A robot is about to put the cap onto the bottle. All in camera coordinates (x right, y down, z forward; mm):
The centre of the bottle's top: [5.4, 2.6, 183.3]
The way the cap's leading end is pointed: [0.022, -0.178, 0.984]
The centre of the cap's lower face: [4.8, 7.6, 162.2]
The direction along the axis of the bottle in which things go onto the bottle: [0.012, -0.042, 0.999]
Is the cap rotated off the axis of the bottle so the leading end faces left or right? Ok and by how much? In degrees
1 degree right
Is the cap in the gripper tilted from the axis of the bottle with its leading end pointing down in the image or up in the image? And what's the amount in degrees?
8 degrees up
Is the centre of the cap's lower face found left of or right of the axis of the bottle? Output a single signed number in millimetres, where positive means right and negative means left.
-0.3
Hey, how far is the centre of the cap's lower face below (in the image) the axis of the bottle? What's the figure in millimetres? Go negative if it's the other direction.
4.1
